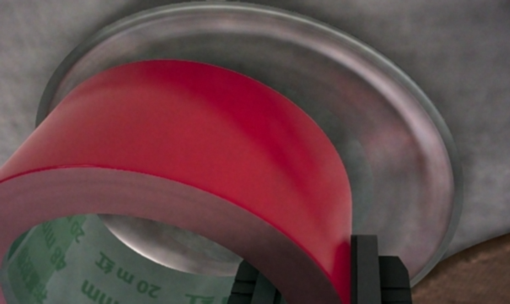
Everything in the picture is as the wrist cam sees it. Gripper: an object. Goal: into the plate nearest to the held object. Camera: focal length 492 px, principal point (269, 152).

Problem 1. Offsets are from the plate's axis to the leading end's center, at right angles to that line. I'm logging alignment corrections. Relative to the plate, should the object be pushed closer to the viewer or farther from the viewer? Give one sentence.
It should be pushed farther from the viewer.

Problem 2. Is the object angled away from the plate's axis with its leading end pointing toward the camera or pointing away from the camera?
away

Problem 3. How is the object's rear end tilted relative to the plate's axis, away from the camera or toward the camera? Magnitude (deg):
2.0 degrees toward
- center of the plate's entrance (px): (240, 205)
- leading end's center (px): (195, 200)
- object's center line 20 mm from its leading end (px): (177, 245)
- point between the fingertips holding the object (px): (323, 277)
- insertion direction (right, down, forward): [0.14, -0.62, 0.77]
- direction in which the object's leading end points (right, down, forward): [0.14, -0.60, 0.79]
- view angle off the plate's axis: 46.6 degrees
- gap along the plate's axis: 4 mm
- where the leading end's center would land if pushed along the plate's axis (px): (198, 190)
